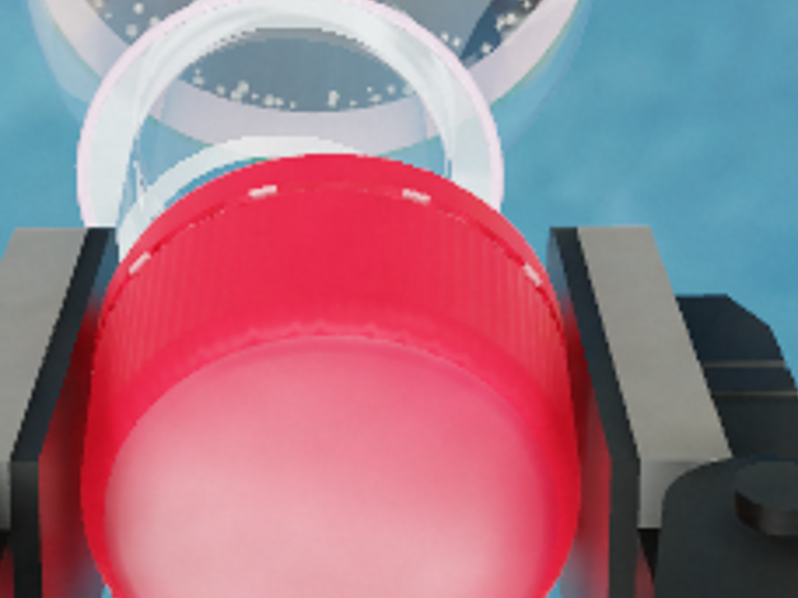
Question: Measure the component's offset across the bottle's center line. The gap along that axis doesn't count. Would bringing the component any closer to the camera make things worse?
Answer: Yes
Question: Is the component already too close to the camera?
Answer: Yes
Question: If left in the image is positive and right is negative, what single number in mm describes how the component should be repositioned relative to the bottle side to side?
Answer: +3.5 mm
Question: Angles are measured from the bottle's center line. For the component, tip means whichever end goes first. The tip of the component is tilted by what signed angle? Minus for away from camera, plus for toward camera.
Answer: +4°
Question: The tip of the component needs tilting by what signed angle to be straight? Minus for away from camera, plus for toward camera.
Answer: -4°
